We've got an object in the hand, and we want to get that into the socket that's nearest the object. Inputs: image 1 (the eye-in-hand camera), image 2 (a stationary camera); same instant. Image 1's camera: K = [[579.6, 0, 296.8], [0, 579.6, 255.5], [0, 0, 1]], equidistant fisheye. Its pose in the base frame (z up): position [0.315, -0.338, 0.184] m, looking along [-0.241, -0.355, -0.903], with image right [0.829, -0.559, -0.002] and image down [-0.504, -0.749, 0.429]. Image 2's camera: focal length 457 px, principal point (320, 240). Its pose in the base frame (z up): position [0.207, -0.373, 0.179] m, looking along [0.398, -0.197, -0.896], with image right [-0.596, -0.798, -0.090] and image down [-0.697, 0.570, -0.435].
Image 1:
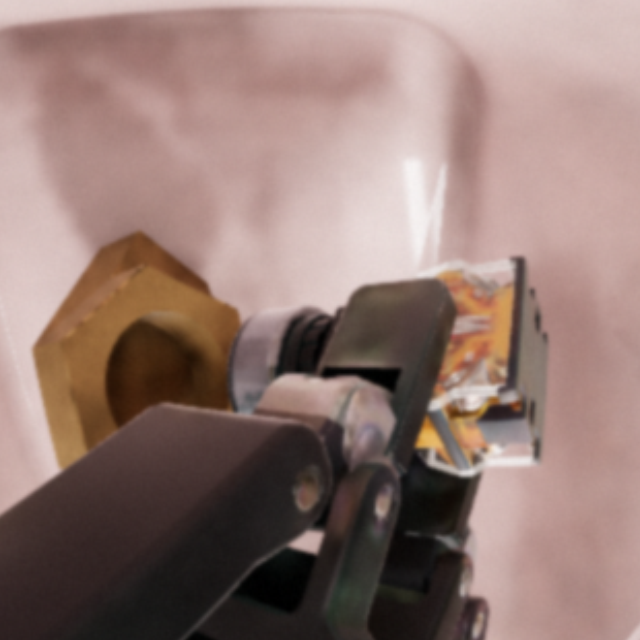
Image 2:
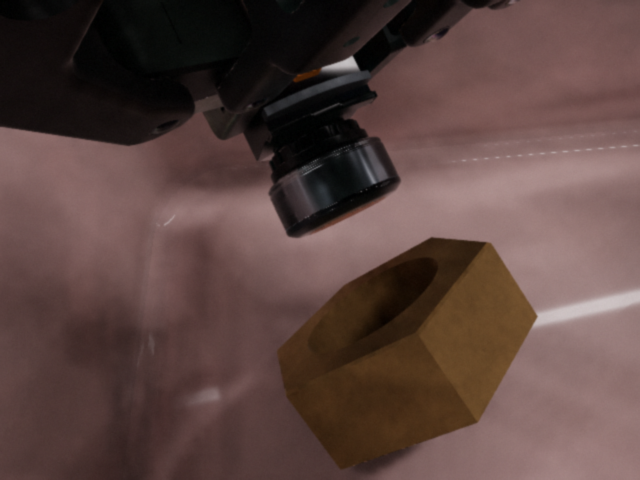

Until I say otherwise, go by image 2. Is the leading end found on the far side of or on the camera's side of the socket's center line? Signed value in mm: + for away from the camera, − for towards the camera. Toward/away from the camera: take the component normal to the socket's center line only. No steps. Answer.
12.6
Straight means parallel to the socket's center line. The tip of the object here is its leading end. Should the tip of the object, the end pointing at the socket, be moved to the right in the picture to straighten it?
Yes
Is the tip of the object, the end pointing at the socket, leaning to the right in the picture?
No
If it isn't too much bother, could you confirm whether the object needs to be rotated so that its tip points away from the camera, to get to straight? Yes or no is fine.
Yes
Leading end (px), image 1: (264, 378)
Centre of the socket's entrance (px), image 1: (172, 385)
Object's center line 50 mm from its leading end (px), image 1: (457, 368)
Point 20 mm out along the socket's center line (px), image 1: (217, 381)
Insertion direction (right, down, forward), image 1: [-0.70, 0.22, 0.68]
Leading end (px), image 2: (347, 216)
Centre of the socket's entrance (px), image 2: (370, 302)
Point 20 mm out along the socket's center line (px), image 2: (326, 238)
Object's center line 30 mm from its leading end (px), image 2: (300, 119)
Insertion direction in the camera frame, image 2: [0.56, 0.82, 0.12]
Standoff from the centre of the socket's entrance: 20.1 mm
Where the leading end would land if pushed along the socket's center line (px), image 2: (387, 274)
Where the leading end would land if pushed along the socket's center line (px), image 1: (216, 383)
